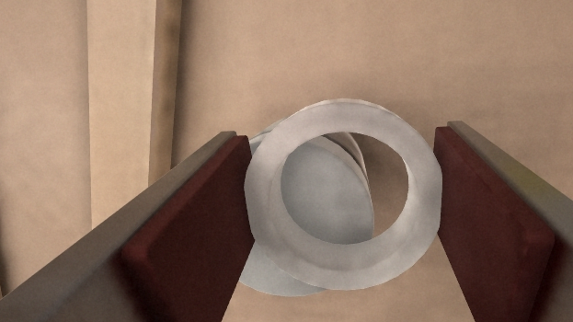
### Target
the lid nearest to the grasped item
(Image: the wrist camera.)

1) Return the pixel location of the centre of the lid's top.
[286, 226]

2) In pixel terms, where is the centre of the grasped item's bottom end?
[344, 187]

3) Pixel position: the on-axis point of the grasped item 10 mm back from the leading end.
[344, 202]

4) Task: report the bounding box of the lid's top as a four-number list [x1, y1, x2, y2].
[197, 139, 373, 297]

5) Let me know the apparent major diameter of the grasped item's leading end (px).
172

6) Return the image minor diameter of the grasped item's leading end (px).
162

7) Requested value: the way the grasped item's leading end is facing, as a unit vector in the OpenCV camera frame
[0.00, -0.34, 0.94]

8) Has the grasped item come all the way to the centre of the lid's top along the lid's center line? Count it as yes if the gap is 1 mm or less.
Yes

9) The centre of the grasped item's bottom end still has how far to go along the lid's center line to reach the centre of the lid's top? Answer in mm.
0.8 mm

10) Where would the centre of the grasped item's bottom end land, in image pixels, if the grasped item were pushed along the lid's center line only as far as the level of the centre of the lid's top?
[344, 186]

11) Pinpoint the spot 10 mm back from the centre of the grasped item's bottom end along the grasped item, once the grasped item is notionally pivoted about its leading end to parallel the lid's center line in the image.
[344, 202]

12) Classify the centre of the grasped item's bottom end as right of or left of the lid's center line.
Right

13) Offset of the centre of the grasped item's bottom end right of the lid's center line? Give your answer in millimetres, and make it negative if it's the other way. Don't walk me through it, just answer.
+12.9

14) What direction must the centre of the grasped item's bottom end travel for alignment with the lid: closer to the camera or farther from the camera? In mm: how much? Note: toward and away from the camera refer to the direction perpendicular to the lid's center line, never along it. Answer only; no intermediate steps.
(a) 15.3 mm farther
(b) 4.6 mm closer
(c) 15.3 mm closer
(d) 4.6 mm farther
a

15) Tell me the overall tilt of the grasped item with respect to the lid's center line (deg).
0
